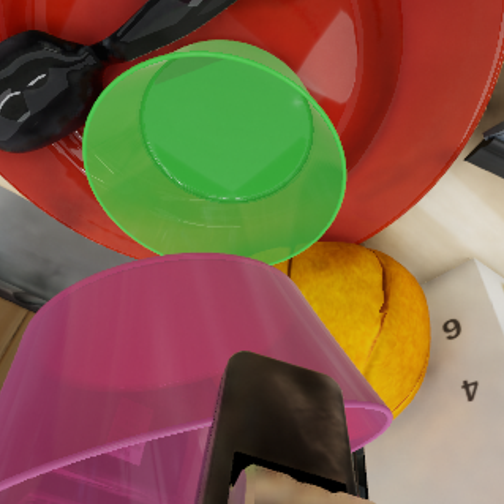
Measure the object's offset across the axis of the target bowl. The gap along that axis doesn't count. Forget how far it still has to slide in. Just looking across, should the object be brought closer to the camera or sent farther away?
closer
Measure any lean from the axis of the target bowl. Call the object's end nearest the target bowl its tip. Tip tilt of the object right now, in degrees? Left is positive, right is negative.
+21°
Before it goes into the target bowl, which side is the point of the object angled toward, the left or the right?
It's angled toward the left.
